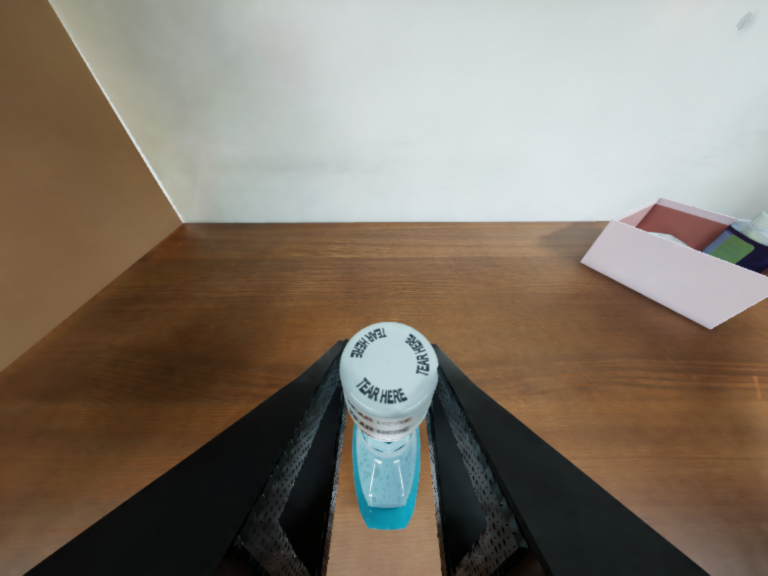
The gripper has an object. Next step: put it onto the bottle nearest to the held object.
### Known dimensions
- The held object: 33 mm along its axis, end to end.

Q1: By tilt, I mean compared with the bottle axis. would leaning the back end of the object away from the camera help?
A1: yes
